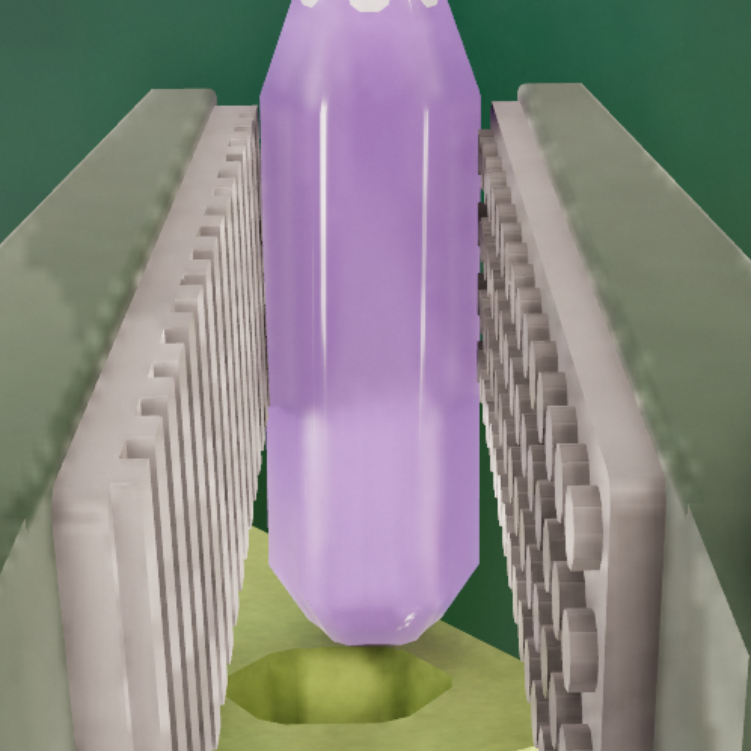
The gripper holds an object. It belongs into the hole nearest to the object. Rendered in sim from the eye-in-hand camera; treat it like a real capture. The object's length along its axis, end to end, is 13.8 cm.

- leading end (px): (374, 615)
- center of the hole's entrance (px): (336, 683)
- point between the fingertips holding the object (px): (370, 260)
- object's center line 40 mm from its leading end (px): (370, 107)
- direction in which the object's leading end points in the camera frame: [0.00, 0.92, 0.40]
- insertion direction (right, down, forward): [0.01, 0.97, 0.24]
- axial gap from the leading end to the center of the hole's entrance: 2.9 mm
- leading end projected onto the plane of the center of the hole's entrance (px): (375, 649)

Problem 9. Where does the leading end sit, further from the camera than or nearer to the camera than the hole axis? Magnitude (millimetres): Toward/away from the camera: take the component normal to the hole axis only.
further, 7.5 mm

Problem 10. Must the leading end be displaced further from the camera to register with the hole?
no

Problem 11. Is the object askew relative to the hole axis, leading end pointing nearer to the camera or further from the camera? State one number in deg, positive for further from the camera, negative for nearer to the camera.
10

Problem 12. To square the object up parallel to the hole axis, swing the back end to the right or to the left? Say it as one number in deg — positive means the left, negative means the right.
0

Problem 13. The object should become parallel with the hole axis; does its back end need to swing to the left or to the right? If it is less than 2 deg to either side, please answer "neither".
neither
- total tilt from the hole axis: 10 deg
